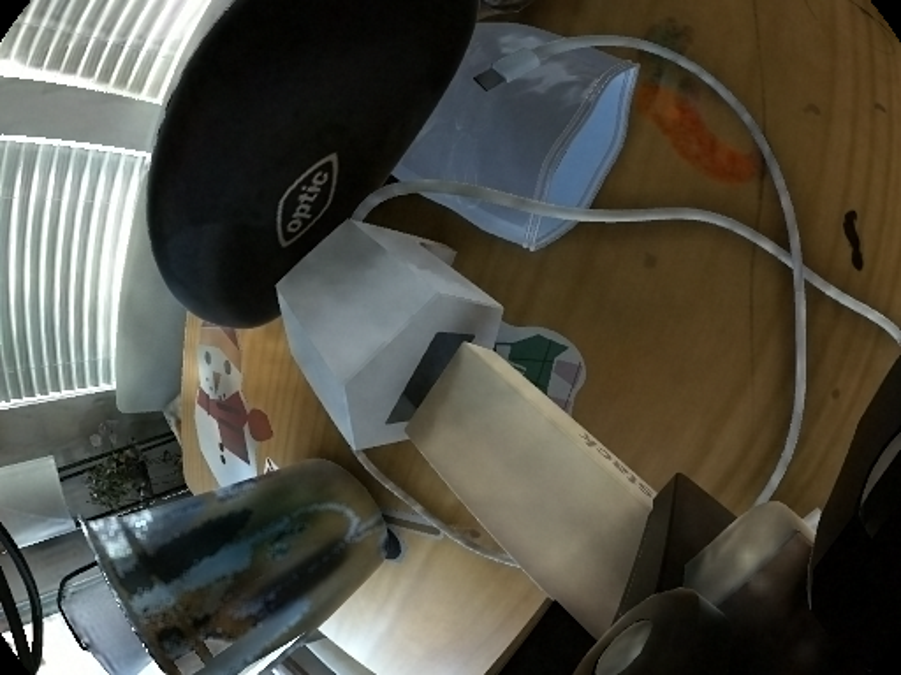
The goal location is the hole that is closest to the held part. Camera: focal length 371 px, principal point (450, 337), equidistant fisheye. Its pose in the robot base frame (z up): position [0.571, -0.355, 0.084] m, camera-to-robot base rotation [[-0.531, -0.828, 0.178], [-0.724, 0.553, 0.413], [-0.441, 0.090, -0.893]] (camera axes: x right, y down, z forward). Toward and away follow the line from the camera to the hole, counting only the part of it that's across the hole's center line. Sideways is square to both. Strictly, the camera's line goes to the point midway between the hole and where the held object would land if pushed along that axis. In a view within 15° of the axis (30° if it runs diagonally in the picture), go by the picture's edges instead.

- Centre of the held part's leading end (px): (448, 389)
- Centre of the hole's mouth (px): (430, 380)
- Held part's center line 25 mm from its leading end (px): (525, 468)
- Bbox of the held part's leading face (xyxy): [401, 339, 493, 430]
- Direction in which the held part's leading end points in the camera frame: [-0.60, -0.54, 0.59]
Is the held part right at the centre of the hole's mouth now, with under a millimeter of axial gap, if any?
No
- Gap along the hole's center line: 4.9 mm
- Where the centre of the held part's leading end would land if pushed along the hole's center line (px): (435, 376)
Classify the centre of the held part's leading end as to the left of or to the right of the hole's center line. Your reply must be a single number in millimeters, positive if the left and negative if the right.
-1.5
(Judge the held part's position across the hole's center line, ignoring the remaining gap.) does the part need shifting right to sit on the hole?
no
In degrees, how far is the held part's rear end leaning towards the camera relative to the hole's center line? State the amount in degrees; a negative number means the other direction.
5
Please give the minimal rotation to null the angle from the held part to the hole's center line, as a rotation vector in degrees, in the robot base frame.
[1, -4, -2]
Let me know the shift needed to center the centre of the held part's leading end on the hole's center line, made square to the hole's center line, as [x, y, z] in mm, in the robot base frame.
[-0.2, 1.2, 1.0]
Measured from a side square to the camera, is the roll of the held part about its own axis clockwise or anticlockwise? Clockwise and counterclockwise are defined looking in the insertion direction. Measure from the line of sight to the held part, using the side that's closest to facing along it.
Anticlockwise
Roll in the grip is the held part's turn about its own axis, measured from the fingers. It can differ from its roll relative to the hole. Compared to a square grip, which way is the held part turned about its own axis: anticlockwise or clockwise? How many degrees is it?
8° clockwise
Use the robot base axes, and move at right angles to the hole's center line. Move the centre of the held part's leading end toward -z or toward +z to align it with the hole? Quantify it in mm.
1.0 mm +z
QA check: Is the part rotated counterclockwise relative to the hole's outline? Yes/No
No
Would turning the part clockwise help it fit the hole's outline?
No.
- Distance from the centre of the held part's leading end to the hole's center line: 1.5 mm
